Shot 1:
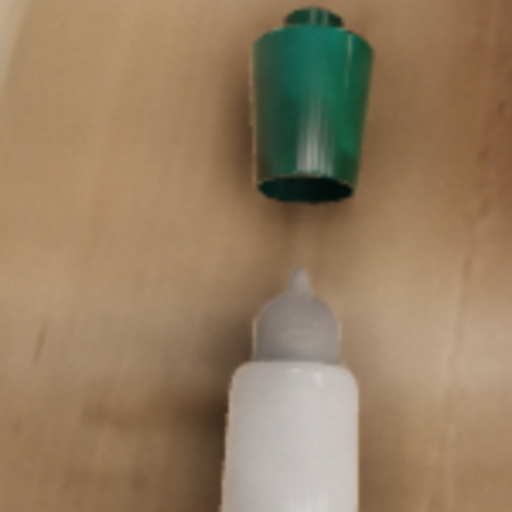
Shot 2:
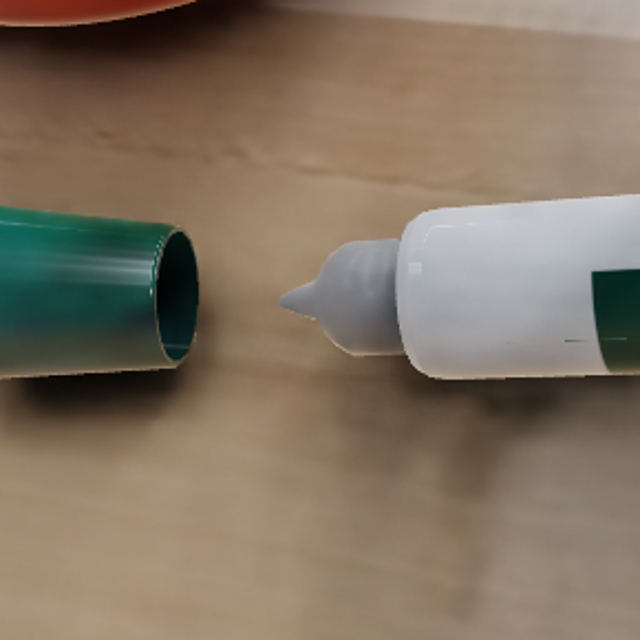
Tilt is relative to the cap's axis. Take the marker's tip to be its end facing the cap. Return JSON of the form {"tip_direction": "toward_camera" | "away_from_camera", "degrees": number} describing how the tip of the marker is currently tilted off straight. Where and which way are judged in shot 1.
{"tip_direction": "away_from_camera", "degrees": 7}

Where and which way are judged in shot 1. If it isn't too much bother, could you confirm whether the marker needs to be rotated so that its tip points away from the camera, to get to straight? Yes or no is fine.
No

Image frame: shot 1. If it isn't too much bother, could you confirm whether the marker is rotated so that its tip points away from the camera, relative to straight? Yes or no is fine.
Yes
